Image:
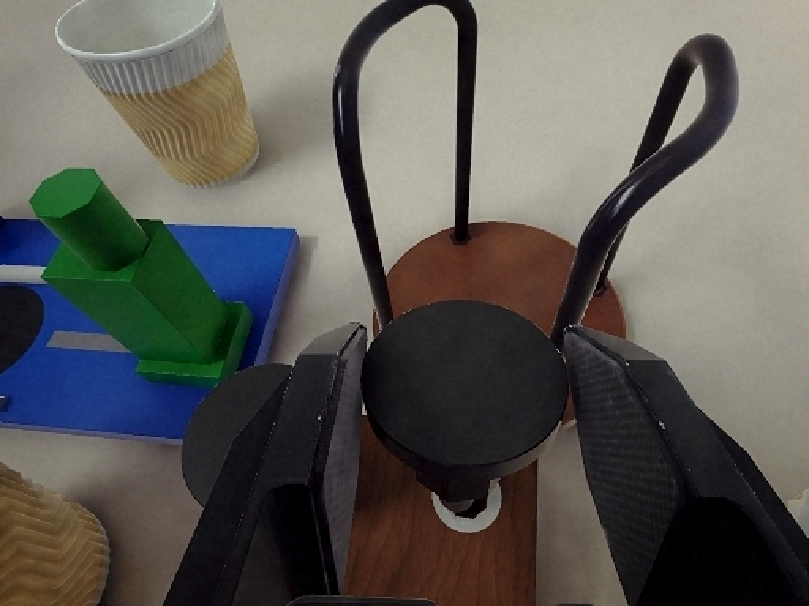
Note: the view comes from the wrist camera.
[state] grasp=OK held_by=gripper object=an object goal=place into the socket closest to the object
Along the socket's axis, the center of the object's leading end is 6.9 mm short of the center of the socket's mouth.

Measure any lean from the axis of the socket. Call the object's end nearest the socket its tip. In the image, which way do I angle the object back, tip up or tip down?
Tip up

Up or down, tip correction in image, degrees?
Up 13°

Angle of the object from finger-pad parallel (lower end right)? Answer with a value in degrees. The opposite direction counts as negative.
2

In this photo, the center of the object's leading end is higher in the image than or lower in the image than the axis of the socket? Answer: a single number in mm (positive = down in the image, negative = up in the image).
2

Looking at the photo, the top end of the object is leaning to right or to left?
right

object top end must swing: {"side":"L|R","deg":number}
{"side":"L","deg":2}
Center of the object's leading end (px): [456, 499]
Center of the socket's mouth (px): [466, 495]
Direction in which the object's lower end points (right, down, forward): [0.05, 0.71, 0.70]
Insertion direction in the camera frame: [0.09, 0.54, 0.84]
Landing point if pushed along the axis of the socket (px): [456, 504]
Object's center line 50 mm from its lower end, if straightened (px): [455, 446]
